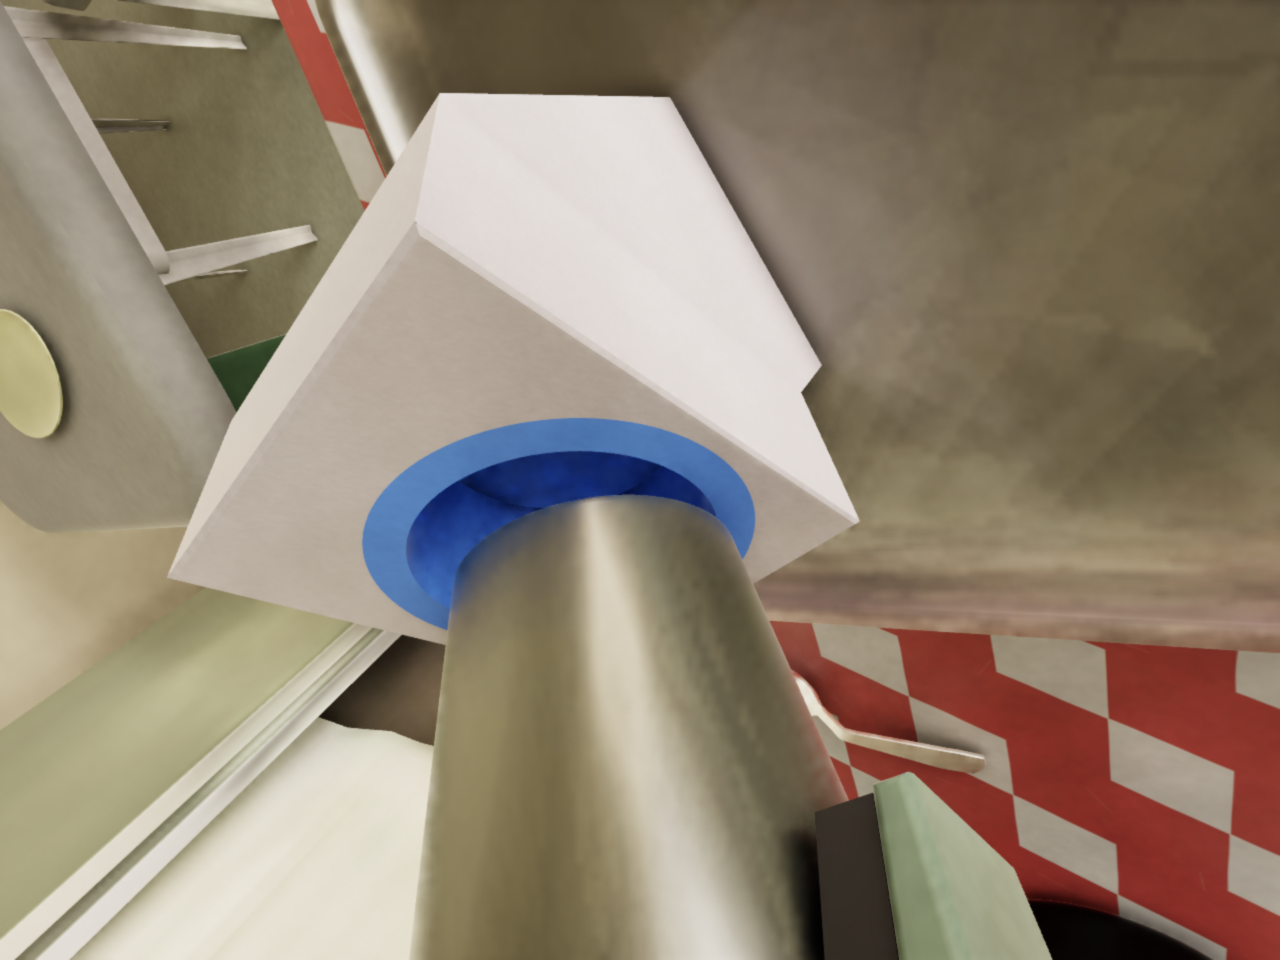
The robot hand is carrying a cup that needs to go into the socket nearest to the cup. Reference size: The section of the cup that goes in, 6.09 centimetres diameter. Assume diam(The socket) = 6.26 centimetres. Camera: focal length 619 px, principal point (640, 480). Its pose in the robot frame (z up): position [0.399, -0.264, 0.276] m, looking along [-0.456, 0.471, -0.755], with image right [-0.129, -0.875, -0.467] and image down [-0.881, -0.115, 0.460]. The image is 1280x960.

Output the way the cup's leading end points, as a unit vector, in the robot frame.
[0.43, 0.53, -0.73]
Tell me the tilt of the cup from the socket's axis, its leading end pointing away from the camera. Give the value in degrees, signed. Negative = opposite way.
-2
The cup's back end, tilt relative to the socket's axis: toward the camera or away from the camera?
Away
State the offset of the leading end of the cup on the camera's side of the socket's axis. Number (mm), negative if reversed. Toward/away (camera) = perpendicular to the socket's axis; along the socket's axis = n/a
3
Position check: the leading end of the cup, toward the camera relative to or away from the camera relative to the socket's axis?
Toward
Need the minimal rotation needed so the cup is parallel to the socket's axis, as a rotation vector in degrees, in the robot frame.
[-2, 3, 1]
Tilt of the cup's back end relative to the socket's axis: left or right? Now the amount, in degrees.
2° right
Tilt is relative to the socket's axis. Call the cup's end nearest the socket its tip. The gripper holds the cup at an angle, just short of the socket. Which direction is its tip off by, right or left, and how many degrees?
Left, 2 degrees
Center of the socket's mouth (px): (568, 556)
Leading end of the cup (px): (598, 578)
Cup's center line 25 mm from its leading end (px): (618, 707)
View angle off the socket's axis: 56°
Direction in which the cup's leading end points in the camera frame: [-0.18, -0.78, 0.60]
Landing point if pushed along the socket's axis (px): (594, 545)
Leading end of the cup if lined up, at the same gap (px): (570, 589)
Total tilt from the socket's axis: 3°
